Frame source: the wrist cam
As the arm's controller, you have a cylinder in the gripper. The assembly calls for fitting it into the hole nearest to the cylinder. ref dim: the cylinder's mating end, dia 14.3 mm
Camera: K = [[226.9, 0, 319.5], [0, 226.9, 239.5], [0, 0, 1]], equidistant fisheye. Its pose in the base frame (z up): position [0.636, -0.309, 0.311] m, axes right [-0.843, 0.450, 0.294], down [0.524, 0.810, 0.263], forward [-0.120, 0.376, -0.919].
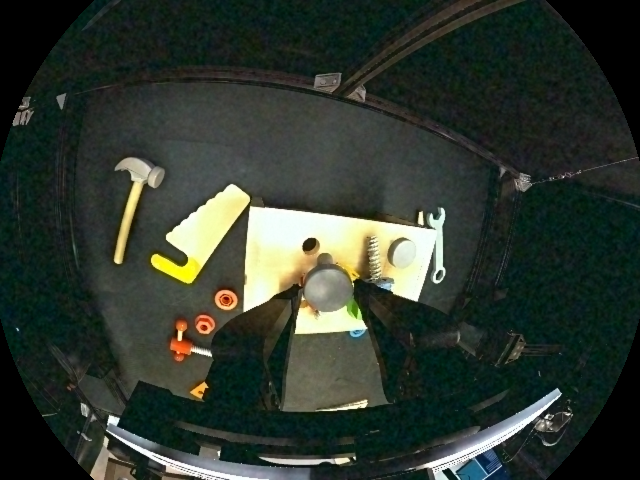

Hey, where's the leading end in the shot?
(324, 260)
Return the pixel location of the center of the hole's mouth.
(311, 246)
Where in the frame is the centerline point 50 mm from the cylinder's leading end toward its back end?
(328, 288)
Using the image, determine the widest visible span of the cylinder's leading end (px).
16 px
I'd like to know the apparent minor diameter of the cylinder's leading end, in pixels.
15 px
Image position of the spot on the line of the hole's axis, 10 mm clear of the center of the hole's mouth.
(314, 249)
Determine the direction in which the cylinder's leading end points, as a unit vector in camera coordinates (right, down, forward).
[-0.02, -0.30, 0.96]
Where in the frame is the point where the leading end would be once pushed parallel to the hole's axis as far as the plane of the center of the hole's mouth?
(321, 255)
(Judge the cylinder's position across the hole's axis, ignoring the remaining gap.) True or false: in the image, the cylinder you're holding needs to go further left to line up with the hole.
True
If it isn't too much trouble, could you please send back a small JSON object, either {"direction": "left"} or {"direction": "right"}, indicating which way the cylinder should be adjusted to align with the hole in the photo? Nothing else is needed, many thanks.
{"direction": "left"}
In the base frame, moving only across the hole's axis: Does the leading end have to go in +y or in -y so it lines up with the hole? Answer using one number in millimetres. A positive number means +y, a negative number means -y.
-13
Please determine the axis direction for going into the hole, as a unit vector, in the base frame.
[0.00, 0.00, -1.00]
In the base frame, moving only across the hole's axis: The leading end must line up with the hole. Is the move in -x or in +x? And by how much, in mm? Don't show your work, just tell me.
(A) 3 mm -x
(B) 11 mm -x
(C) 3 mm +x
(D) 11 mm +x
C
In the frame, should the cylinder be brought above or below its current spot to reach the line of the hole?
Above
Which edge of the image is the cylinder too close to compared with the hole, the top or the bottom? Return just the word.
bottom
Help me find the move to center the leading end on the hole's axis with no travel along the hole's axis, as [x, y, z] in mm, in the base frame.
[3.3, -12.9, 0.0]
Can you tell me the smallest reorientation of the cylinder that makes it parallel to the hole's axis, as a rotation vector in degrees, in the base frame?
[-6, -15, 0]
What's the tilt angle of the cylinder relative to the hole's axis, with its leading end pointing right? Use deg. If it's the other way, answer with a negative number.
16
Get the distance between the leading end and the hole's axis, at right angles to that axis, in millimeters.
13 mm
